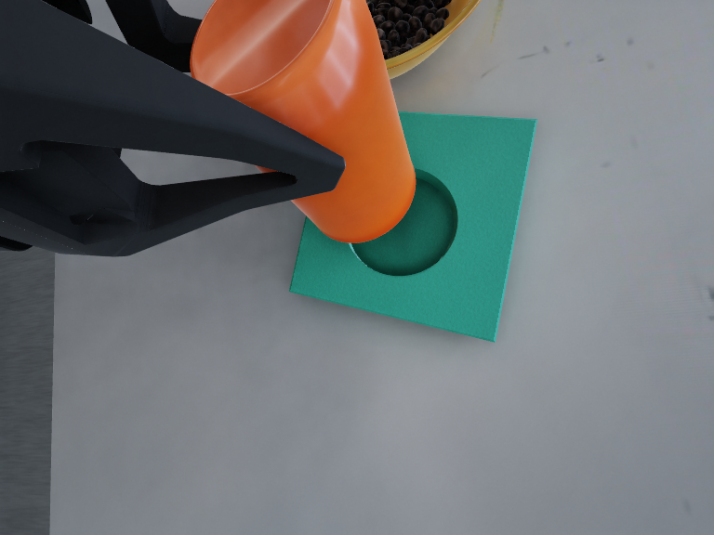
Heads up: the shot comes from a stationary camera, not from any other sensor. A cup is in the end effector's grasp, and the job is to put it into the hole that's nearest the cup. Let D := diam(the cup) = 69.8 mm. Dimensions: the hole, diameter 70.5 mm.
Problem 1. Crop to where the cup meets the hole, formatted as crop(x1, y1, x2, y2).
crop(170, 0, 540, 370)
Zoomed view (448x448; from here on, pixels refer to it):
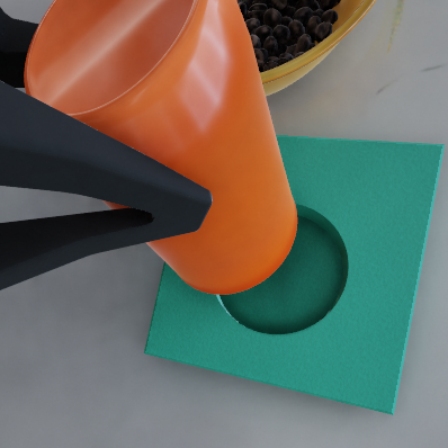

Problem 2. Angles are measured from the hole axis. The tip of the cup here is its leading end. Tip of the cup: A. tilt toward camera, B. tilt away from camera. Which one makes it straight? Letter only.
B

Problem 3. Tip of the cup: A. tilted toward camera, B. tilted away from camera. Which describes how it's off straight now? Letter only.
A

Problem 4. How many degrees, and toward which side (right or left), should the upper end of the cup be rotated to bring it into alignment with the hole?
6° to the right

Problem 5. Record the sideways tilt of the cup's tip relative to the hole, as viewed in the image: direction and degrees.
Right, 6°

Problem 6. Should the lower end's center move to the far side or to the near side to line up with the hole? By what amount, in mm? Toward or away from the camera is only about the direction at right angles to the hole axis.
Near side, 24 mm

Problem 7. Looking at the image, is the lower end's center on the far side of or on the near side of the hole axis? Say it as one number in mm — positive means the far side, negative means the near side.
24
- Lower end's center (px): [227, 230]
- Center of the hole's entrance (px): [276, 267]
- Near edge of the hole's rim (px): [294, 332]
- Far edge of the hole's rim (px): [260, 206]
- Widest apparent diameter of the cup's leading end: 138 px
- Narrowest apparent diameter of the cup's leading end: 115 px
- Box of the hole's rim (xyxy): [211, 202, 348, 334]
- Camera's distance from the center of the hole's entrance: 14.5 cm
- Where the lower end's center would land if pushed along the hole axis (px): [230, 236]
